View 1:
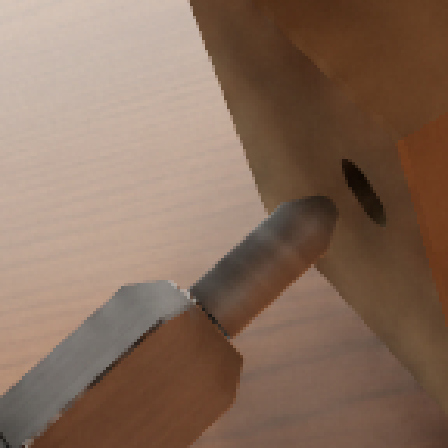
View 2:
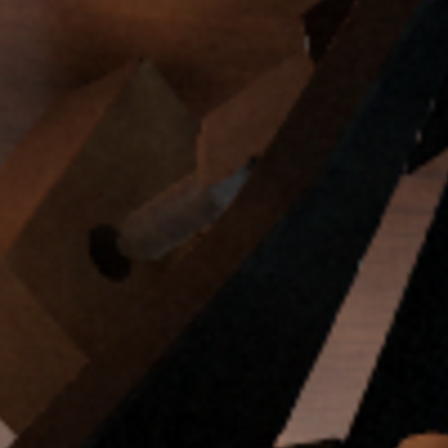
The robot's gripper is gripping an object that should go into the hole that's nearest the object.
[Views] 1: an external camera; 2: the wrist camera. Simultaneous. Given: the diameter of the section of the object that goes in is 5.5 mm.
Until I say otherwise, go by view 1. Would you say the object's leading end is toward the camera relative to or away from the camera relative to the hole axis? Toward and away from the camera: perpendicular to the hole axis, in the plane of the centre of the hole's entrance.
toward

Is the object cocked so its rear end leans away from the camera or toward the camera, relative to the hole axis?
away

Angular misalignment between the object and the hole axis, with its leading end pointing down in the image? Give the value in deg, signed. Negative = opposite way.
-11

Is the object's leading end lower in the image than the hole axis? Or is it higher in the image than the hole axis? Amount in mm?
higher, 0.7 mm

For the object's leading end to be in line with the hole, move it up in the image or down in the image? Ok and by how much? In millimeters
down, 0.7 mm

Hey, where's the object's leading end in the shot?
(331, 202)

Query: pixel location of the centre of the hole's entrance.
(364, 192)

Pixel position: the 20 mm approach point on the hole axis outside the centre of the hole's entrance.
(160, 317)

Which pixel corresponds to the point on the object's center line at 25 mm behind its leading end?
(104, 412)

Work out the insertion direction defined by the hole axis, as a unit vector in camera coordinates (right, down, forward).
[0.82, -0.50, 0.29]

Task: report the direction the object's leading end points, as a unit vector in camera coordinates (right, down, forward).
[0.72, -0.66, 0.21]

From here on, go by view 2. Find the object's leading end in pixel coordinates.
(123, 249)

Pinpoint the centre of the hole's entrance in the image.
(110, 252)

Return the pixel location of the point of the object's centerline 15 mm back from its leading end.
(226, 181)

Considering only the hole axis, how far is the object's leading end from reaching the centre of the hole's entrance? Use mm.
3.2 mm

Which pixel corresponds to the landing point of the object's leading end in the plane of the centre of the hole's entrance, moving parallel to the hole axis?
(102, 257)

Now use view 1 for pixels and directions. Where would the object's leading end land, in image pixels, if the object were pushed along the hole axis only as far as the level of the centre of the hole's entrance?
(362, 183)

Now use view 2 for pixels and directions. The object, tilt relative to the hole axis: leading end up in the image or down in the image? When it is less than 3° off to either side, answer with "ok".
down
